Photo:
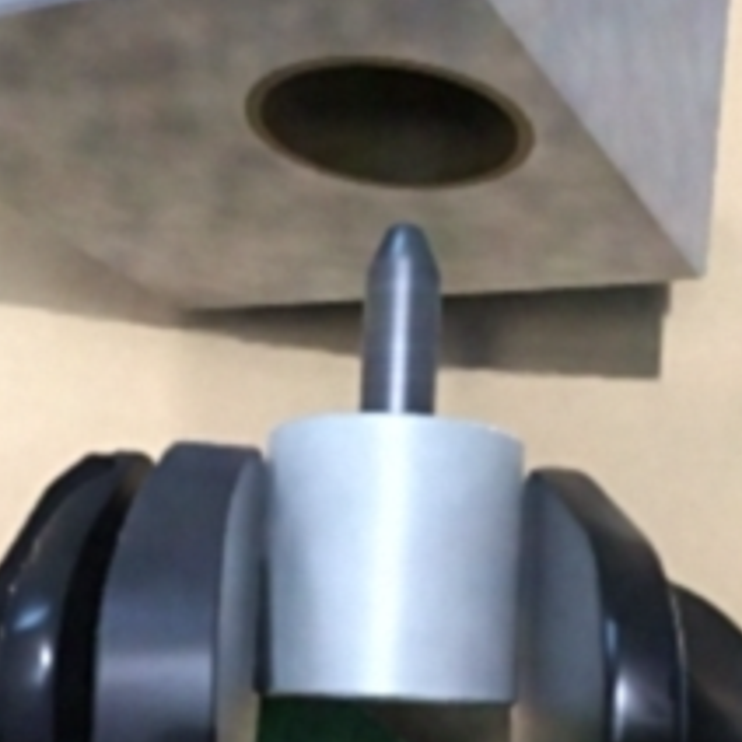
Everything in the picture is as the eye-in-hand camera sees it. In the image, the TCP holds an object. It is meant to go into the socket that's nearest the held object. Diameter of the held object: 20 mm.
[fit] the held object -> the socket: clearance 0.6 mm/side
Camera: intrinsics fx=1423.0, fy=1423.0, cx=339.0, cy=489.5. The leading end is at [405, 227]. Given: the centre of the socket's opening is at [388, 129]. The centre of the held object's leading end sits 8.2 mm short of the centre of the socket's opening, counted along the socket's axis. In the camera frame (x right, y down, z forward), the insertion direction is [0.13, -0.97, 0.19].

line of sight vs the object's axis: 70°
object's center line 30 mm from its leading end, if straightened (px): [357, 598]
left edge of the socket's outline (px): [259, 112]
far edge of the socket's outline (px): [383, 182]
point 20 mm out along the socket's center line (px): [357, 365]
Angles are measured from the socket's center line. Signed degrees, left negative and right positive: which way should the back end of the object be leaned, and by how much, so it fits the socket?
-5°
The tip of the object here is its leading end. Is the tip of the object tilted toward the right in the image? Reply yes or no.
no
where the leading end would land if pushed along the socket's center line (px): [417, 132]
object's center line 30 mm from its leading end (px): [388, 602]
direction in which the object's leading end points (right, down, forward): [0.05, -0.99, 0.16]
